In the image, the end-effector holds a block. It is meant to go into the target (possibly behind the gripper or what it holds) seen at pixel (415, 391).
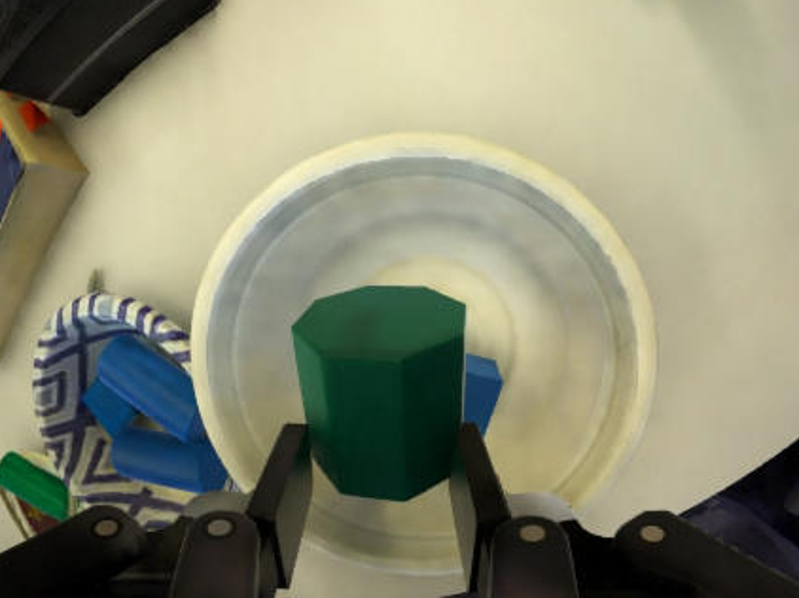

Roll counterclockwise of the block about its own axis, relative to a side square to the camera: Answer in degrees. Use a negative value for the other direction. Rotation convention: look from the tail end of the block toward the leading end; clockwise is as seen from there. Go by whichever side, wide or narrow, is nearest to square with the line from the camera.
20
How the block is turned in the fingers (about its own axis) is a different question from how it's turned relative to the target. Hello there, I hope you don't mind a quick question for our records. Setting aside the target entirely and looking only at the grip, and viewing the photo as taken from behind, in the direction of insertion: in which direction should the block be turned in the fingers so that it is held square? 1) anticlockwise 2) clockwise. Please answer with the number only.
2
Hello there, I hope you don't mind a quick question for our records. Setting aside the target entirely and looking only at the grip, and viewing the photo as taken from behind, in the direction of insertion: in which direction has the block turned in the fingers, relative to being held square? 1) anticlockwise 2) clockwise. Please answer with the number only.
1
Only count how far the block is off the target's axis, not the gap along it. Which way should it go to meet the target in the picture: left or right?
Right
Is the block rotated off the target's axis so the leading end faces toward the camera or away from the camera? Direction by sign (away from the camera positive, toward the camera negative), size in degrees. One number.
-14
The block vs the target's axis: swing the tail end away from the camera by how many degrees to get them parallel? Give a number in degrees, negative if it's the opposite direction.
-14
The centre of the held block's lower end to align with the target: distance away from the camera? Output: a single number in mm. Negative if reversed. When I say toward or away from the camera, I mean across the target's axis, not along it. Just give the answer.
13
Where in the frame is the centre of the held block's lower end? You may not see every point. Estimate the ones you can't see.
x=399, y=350
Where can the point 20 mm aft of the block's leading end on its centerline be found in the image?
x=385, y=389
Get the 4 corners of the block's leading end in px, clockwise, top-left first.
x=362, y=284, x=431, y=285, x=432, y=407, x=372, y=403
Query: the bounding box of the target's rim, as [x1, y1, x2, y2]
[208, 158, 638, 561]
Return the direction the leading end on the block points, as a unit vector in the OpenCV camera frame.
[0.23, -0.25, 0.94]
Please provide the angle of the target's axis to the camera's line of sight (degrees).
21
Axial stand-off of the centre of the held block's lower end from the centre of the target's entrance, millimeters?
6 mm
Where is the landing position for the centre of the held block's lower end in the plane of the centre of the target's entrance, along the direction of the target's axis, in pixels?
x=401, y=345
